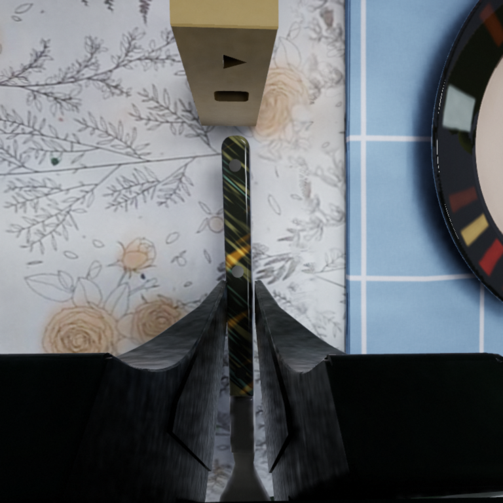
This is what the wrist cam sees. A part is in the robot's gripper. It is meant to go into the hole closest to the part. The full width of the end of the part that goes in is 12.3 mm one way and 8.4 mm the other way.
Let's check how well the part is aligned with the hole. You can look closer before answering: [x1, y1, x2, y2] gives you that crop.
[110, 30, 320, 240]
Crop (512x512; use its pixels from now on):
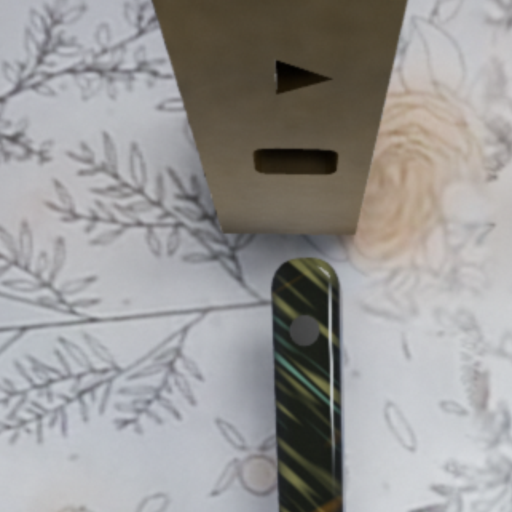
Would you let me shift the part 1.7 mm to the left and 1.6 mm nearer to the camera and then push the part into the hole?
Not yet. Roll the part 10° clockwise, as seen from its tail end. Then make that move, and push it straight in.
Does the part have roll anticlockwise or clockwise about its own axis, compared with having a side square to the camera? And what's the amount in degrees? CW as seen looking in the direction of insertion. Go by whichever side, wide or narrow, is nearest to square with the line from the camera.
9° anticlockwise
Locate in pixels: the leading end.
(306,261)
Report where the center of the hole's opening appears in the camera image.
(295,162)
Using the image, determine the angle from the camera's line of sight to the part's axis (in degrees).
74
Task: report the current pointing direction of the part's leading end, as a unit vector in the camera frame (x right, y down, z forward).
[-0.02, -1.00, -0.07]
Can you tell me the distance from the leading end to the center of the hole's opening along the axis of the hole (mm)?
16.8
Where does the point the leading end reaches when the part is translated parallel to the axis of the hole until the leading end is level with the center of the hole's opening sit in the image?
(305,165)
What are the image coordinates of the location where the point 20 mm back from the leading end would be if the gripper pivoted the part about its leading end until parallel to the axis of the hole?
(307,374)
